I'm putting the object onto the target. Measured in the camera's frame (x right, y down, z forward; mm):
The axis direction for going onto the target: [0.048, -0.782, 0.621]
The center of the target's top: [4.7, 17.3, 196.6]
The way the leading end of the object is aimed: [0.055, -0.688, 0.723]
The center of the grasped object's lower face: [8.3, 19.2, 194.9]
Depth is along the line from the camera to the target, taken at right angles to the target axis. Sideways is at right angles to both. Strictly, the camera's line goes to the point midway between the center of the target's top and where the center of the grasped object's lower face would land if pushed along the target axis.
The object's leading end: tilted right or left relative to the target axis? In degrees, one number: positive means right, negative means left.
0

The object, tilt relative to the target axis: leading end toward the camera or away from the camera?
Away

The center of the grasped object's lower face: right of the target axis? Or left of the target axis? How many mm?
Right, 3.7 mm
